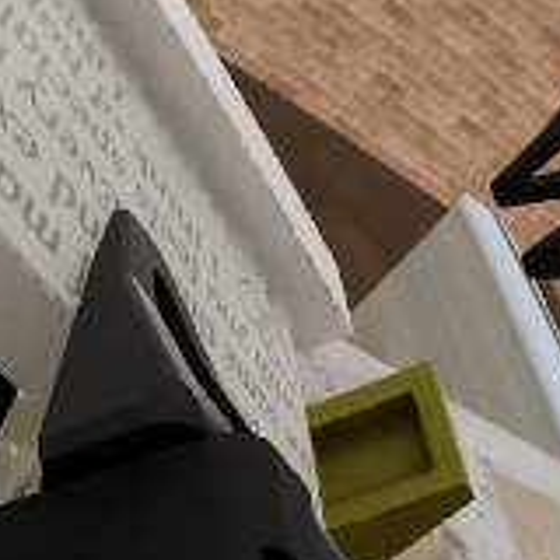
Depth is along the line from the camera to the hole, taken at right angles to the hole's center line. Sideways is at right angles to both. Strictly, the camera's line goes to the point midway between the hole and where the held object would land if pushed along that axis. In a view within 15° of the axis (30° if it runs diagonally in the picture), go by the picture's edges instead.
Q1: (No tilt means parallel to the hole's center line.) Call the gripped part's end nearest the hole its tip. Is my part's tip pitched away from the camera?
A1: No.
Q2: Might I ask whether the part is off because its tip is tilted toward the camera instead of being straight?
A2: Yes
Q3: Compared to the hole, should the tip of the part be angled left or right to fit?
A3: Right.
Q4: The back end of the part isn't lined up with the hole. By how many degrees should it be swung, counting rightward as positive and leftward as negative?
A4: -2.3°
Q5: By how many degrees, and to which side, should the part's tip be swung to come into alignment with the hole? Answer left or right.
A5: 2.3 degrees, right
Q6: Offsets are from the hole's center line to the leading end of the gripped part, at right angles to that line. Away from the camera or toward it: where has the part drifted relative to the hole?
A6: Away from it
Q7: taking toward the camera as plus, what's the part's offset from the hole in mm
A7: -10.9 mm
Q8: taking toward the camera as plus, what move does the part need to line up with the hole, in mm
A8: +10.9 mm
